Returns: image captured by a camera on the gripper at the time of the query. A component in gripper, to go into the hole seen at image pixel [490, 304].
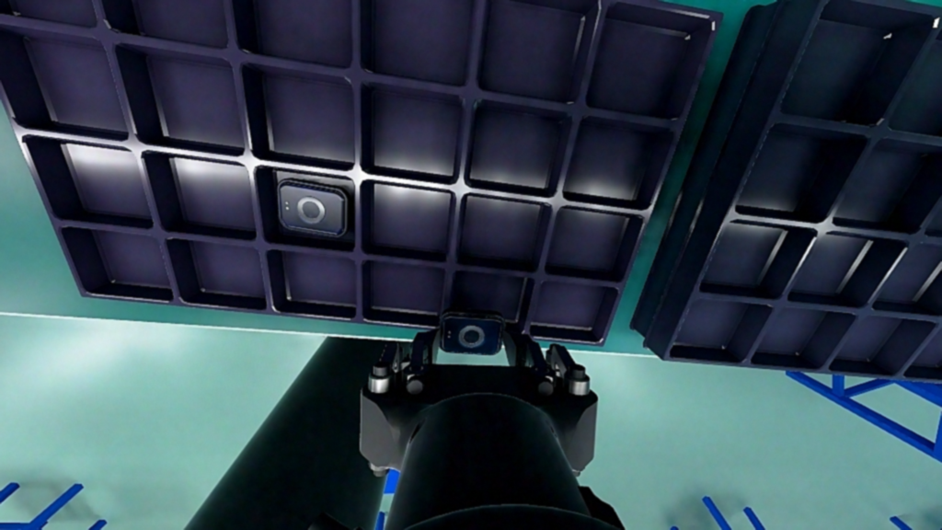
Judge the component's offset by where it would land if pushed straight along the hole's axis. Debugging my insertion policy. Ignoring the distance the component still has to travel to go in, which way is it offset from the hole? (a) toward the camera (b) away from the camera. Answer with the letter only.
b
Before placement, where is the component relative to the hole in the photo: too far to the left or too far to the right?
It's too far to the left.
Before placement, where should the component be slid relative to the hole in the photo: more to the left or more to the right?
It should be slid more to the right.
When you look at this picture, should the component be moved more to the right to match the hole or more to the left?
right
